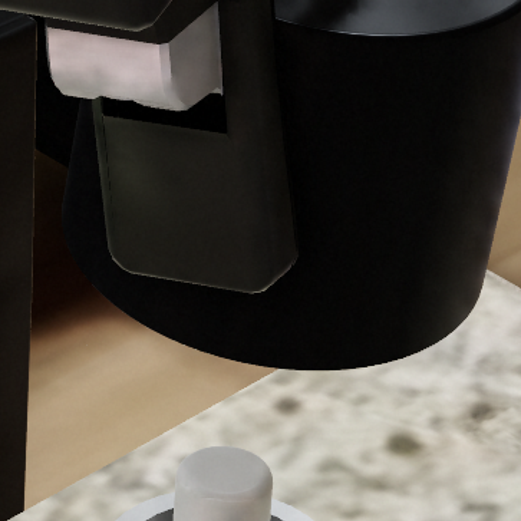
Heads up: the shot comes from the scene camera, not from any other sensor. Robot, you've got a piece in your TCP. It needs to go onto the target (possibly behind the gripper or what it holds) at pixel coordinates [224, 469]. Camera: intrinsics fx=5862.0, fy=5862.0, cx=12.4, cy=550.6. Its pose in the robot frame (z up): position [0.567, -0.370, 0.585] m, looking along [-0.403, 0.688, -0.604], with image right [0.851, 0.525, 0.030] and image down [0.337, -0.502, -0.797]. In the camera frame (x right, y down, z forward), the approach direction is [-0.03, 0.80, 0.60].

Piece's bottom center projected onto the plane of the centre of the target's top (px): (258, 457)
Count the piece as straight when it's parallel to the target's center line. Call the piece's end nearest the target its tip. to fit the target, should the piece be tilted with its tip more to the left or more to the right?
right
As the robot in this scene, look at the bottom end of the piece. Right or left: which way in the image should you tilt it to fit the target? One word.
right
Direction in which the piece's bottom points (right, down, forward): [-0.13, 0.78, 0.62]
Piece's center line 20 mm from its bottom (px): (299, 104)
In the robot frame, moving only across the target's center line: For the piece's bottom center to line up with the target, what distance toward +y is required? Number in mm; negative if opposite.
-4
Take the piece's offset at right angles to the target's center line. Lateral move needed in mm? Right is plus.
-4 mm
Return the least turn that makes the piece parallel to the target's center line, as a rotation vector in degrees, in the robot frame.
[2, -6, 0]
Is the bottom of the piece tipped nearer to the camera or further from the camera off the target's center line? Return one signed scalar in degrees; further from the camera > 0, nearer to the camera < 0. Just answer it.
1
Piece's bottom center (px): (272, 242)
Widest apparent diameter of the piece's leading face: 426 px
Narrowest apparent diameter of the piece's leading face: 243 px
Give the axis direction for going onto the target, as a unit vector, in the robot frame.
[0.00, 0.00, -1.00]
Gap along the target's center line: 32 mm
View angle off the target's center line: 54°
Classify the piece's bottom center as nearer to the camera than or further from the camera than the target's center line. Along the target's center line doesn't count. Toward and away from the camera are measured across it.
Further
